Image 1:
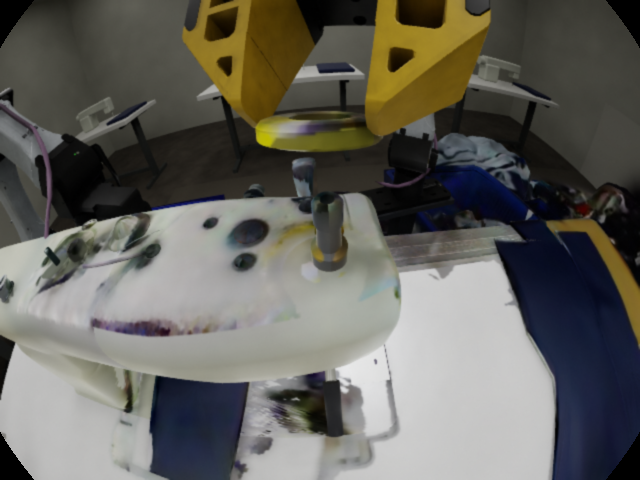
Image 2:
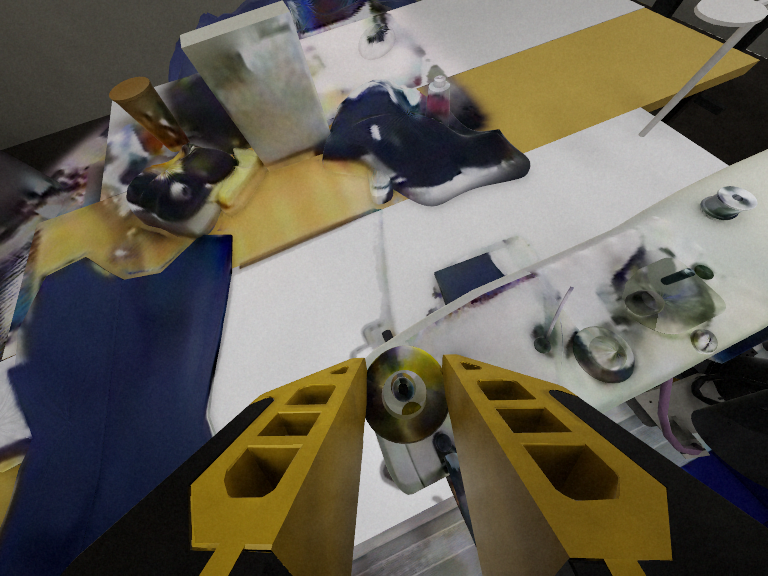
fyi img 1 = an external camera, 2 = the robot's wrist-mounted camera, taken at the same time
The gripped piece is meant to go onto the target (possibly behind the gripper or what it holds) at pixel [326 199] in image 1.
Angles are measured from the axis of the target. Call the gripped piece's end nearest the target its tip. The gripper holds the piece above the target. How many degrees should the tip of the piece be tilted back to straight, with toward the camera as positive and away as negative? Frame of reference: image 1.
-10°
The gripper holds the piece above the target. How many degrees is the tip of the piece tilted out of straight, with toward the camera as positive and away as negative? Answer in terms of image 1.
+10°
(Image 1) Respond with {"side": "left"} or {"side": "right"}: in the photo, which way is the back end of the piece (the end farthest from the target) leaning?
{"side": "right"}
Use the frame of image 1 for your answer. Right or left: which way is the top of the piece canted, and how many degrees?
Right, 4 degrees
